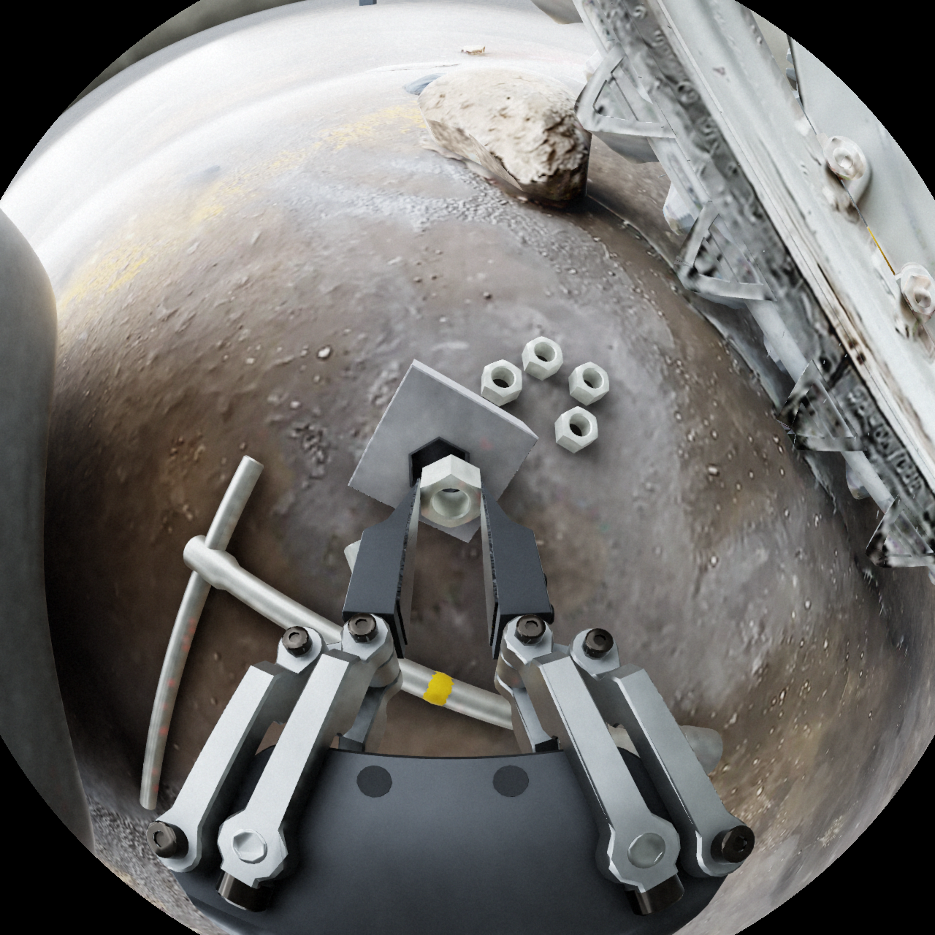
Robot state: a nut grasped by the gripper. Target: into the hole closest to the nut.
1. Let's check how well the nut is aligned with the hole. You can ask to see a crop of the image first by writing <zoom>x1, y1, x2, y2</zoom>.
<zoom>390, 410, 530, 550</zoom>
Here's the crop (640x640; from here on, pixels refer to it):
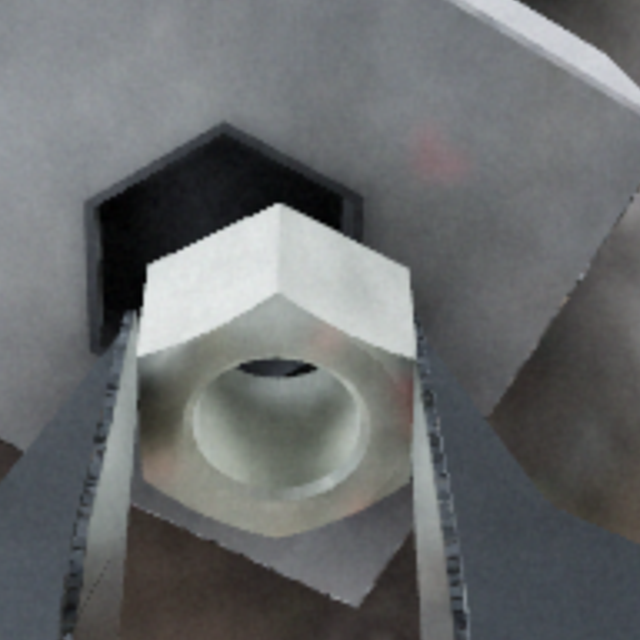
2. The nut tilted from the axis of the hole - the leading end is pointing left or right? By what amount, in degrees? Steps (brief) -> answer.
Leading end at [277, 317]
10 mm back along its center line: [276, 396]
If it were straight, that would be at [286, 370]
The difference has a component of 12.2 px left
At about 13.76 px/mm, that's 12.2 / 13.76 = 0.9 mm
Its tail end leans asin(0.9 / 10) = 5° that way, so its leading end points right
Final answer: Right, 5°
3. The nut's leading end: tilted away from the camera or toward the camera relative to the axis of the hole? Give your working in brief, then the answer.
If it were straight, the nut would be seen about 23° from end-on
It's seen about 35° from end-on
Its tail end leans 35 - 23 = 12° away from the camera, so its leading end points toward the camera
Final answer: Toward
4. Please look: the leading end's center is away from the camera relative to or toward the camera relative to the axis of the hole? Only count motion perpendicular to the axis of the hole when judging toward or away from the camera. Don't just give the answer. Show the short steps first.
Leading end at [277, 317], hole at [224, 274]
Gap along the axis ≈ 4.1 mm
Pushed straight in, it lands at [274, 297]
Its miss has a component of 28.1 px away from the camera
Scale that way ≈ 11.65 px/mm
Offset = 28.1 / 11.65 = 2.4 mm
Final answer: Away
